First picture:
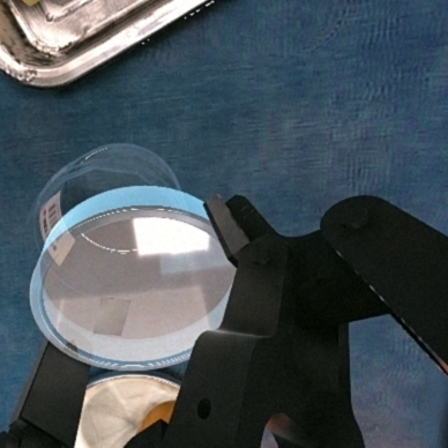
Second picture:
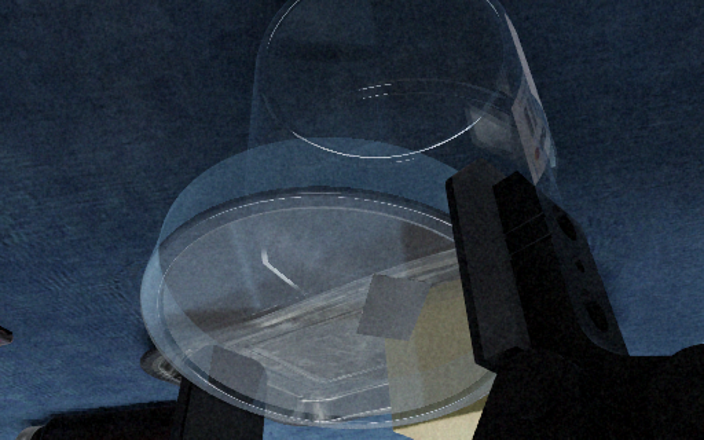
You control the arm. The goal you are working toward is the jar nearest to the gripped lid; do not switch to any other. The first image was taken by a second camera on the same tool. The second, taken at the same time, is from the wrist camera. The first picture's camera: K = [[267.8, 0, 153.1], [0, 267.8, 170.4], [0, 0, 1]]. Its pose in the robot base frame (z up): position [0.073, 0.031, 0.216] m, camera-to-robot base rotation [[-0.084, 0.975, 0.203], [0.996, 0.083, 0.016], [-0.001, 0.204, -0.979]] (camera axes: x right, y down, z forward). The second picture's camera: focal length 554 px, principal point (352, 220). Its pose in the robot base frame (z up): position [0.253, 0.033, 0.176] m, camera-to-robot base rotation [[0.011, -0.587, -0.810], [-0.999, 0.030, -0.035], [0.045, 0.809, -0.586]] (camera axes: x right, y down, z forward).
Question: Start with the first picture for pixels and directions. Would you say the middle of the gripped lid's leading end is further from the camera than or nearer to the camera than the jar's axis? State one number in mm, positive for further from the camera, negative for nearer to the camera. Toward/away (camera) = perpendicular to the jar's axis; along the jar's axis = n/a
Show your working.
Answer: The first picture: leading end at (141, 273), jar at (107, 244)
The second picture: leading end at (339, 285), jar at (405, 241)
Let g be the gap along the axis, d the offset away from the first picture's camera, and s the offset to the right in the first picture
s ≈ 17.7 mm
In the first picture it looks 6.8 mm out along the axis: 0.48 g + 0.87 d - 0.12 s = 6.8
In the second picture it looks 8.5 mm out along the axis: 0.84 g - 0.53 d - 0.15 s = 8.5
Solving: g = 14.7 mm, d = 2.2 mm
Final answer: 2.2
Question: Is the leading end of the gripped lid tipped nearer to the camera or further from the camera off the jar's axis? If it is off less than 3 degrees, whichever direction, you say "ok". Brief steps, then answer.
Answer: If it were straight, the gripped lid would be seen about 33° from end-on
It's seen about 44° from end-on
Its back end leans 44 - 33 = 11° further from the camera, so its leading end points nearer to the camera
Final answer: Nearer
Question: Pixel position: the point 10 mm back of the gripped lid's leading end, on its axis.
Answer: (142, 291)
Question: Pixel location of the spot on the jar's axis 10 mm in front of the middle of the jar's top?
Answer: (104, 255)
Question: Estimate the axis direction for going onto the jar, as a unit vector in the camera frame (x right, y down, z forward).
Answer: [0.00, -0.20, 0.98]
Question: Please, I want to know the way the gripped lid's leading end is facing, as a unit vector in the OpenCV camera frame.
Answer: [-0.08, -0.39, 0.92]
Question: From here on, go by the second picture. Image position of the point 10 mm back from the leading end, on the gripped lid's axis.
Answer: (336, 320)
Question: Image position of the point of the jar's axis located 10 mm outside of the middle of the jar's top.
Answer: (409, 275)
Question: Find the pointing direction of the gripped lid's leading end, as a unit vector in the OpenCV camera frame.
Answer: [0.05, -0.68, 0.73]
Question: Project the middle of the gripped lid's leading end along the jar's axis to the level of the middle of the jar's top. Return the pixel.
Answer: (337, 233)
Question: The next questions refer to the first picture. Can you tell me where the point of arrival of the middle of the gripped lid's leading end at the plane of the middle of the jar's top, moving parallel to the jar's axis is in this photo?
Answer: (143, 255)
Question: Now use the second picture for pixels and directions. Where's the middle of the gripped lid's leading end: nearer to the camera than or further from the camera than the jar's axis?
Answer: Nearer
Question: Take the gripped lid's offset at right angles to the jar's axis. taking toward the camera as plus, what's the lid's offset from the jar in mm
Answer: +5.9 mm
